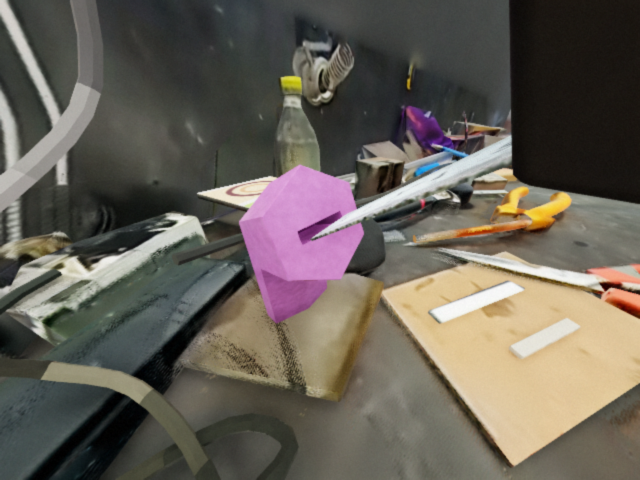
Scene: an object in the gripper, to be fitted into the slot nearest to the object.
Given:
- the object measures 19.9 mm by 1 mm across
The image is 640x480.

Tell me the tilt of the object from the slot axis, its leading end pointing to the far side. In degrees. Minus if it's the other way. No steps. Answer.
4
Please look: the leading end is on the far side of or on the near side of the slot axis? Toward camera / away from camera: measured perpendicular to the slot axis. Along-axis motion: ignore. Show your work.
Leading end at (329, 227), slot at (322, 226)
Gap along the axis ≈ 10.9 mm
Pushed straight in, it lands at (313, 228)
Its miss has a component of 9.3 px to the near side
Scale that way ≈ 1.92 px/mm
Offset = 9.3 / 1.92 = 4.8 mm
Answer: Near side
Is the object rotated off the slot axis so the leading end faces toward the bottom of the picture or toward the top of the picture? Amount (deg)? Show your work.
Leading end at (329, 227)
50 mm back along its center line: (503, 150)
If it were straight, that would be at (518, 217)
The difference has a component of 66.9 px toward the top of the picture
At about 6.42 px/mm, that's 66.9 / 6.42 = 10.4 mm
Its rear end leans asin(10.4 / 50) = 12° that way, so its leading end points toward the bottom of the picture
Answer: 12 degrees down
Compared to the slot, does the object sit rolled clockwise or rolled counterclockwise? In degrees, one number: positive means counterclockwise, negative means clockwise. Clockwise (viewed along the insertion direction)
6
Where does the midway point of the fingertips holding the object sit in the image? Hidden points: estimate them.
(603, 172)
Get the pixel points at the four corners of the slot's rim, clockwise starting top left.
(296, 231), (340, 210), (344, 222), (302, 245)
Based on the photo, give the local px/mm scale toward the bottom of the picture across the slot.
2.3
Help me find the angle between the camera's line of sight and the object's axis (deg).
36
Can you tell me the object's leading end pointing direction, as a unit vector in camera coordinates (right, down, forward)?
[-0.50, 0.18, 0.85]
